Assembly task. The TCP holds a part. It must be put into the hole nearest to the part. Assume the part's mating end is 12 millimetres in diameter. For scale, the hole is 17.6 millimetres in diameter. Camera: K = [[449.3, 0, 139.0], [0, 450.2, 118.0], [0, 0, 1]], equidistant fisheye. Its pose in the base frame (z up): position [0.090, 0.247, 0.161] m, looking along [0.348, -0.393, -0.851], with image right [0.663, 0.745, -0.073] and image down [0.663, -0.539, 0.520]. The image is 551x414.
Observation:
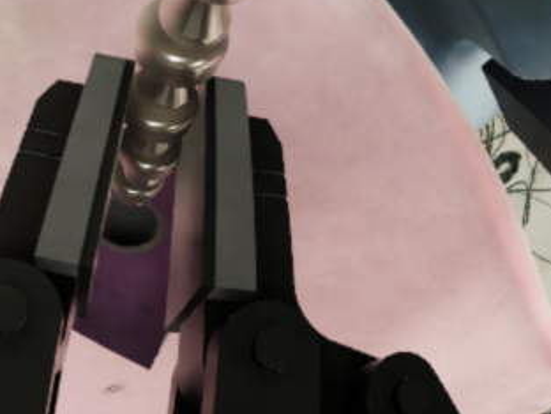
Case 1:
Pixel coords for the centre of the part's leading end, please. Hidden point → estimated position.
(132, 192)
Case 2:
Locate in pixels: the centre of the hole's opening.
(125, 221)
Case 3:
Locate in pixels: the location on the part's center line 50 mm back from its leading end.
(163, 93)
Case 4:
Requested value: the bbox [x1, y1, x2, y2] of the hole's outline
[92, 198, 158, 246]
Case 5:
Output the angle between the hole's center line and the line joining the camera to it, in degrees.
45.2°
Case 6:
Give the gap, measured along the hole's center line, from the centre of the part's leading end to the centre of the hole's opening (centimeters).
1.03 cm
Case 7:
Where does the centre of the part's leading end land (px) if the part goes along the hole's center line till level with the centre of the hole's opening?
(125, 220)
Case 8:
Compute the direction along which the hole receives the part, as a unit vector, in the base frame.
[0.62, -0.78, 0.00]
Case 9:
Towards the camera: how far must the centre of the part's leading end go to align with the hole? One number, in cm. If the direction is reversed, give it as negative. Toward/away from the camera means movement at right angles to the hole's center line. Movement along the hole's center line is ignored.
0.02
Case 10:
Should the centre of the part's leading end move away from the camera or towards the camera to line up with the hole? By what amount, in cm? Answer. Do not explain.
towards, 0.02 cm
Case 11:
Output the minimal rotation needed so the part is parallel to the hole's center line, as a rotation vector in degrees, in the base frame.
[-24, -19, 0]
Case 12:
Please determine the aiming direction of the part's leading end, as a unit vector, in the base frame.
[0.53, -0.67, -0.52]
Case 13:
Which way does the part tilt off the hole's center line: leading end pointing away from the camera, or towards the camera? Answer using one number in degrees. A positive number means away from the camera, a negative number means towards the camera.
31.2
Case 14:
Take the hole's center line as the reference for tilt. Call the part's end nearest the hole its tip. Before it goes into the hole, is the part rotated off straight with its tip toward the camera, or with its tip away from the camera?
It's rotated with its tip away from the camera.
